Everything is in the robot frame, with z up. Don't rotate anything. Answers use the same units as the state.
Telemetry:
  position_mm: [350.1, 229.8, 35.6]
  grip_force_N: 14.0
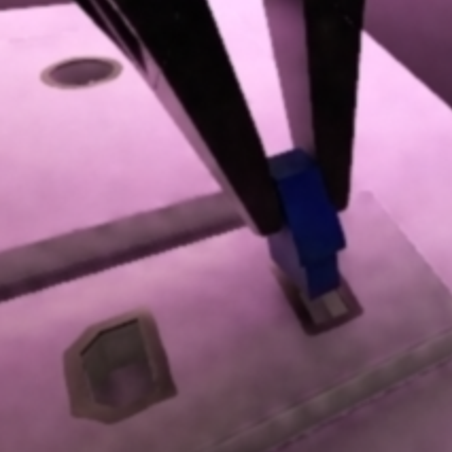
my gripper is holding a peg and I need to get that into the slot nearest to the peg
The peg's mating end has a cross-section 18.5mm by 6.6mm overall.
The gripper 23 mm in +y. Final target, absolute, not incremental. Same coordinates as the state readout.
[350.1, 252.8, 35.6]
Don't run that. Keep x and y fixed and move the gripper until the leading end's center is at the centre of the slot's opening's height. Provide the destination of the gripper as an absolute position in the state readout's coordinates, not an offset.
[350.1, 229.8, 29.9]
